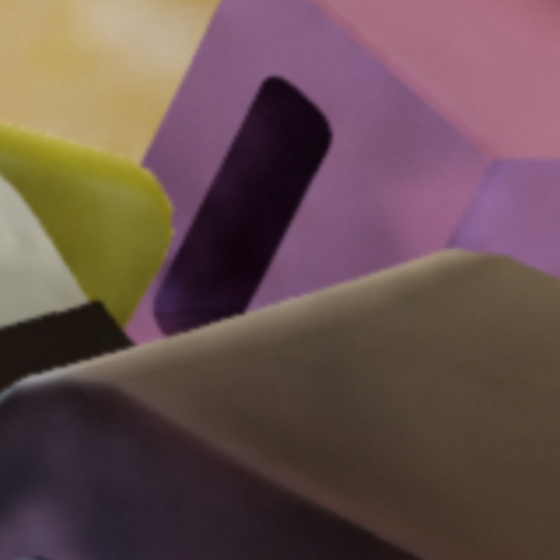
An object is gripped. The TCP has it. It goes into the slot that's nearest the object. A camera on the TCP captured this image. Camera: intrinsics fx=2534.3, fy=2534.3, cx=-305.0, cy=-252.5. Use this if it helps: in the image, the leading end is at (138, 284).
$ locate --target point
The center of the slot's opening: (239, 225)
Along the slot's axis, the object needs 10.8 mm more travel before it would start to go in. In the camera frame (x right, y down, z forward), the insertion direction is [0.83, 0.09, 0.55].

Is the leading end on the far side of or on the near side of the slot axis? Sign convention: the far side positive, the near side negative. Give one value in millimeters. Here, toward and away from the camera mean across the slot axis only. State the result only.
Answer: -2.3
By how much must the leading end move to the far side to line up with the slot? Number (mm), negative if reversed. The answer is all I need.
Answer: 2.3
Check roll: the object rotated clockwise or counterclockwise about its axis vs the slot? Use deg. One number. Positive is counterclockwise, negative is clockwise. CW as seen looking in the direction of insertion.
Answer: 2
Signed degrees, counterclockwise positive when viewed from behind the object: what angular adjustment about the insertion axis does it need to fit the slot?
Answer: -2
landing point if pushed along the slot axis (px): (271, 280)
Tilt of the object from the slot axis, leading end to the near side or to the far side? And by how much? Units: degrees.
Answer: 2° to the near side
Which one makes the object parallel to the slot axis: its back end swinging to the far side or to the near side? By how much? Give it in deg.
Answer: 2° to the near side
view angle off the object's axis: 49°
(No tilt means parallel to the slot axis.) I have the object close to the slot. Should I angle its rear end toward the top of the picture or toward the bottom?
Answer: Bottom
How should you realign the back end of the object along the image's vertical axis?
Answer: Tilt it down
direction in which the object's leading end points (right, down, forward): [0.84, 0.27, 0.47]
